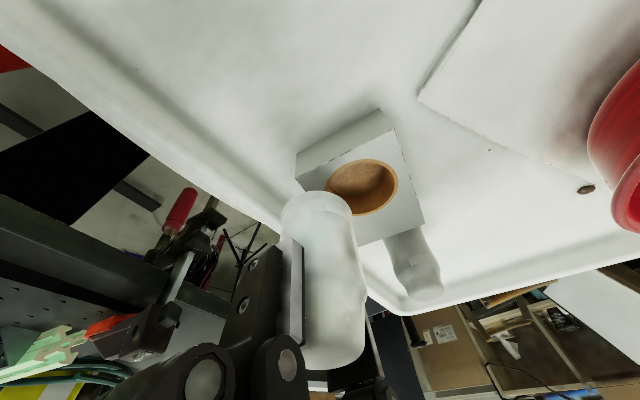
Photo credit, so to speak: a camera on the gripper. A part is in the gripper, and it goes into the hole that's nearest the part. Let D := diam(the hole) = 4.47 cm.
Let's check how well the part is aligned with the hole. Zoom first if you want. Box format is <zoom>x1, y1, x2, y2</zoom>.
<zoom>190, 90, 500, 400</zoom>
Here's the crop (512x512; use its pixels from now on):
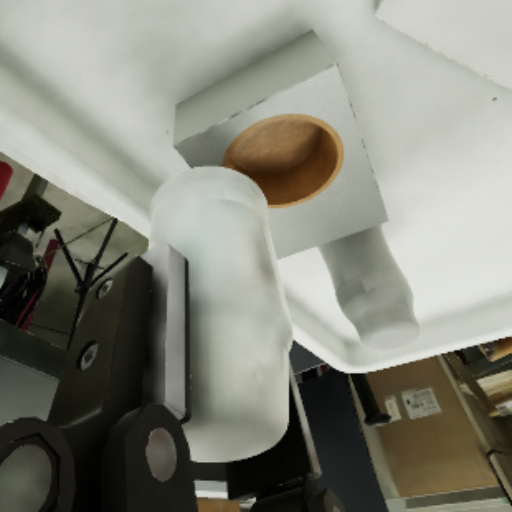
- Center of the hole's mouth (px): (282, 166)
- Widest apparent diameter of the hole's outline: 113 px
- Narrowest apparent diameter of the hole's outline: 82 px
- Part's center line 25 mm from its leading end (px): (211, 266)
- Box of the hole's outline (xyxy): [227, 119, 338, 205]
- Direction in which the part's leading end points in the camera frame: [-0.05, -0.57, 0.82]
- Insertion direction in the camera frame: [-0.05, -0.67, 0.74]
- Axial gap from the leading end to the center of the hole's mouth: 19.1 mm
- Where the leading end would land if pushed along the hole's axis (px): (207, 180)
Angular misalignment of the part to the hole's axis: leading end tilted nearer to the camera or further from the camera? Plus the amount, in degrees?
7° further
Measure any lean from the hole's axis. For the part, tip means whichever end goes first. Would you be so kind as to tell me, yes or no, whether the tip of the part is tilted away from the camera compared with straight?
Yes
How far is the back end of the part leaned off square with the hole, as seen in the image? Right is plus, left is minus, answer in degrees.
2°
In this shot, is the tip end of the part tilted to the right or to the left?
It's tilted to the left.
